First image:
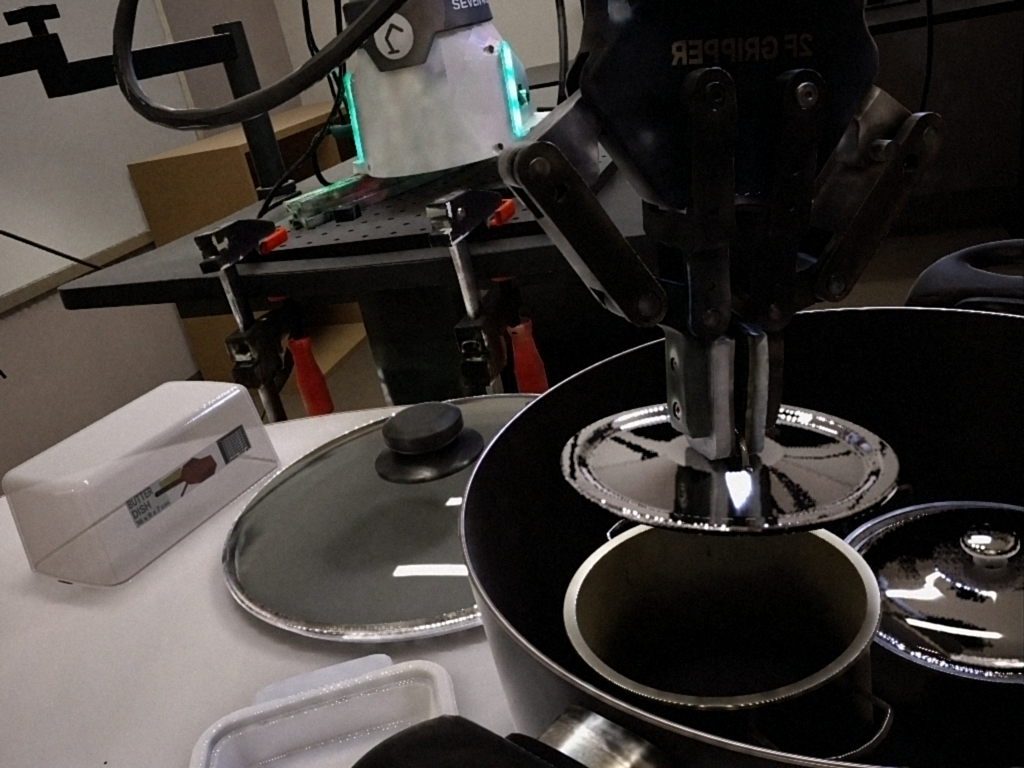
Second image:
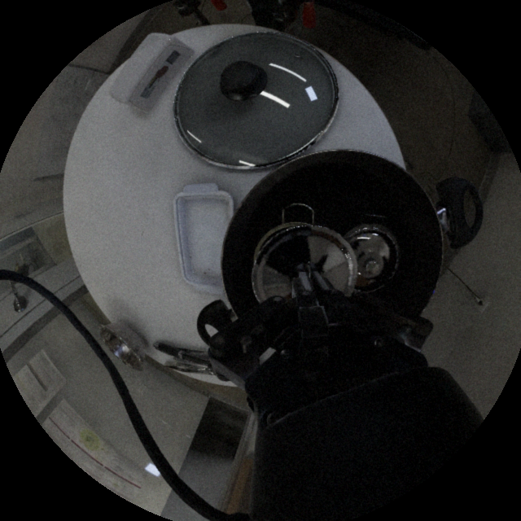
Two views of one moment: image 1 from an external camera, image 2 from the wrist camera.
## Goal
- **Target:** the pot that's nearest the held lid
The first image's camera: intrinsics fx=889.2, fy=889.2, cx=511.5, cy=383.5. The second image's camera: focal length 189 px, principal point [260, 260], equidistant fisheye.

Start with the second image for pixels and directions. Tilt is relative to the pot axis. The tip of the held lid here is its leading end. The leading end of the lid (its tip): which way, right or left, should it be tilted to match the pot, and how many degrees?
Right, 9°
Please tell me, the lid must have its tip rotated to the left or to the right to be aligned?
To the right.
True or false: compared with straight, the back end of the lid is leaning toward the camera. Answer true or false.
true
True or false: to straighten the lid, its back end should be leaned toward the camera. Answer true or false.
false
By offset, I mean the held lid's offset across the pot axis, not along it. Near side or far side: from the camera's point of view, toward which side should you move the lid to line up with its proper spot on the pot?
Far side
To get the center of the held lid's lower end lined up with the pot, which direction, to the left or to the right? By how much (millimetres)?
left, 11 mm
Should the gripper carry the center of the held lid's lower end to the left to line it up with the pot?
yes
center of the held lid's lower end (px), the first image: [723, 461]
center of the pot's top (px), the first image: [714, 592]
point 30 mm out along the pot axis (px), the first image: [704, 512]
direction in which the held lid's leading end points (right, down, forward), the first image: [0.07, 0.95, 0.30]
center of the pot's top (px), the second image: [296, 265]
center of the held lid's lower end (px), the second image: [306, 278]
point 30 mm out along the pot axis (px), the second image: [295, 278]
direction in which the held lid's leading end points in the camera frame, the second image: [0.05, -0.34, 0.94]
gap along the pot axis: 41 mm
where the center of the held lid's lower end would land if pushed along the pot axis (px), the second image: [305, 260]
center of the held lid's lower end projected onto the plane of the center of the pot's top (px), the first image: [735, 572]
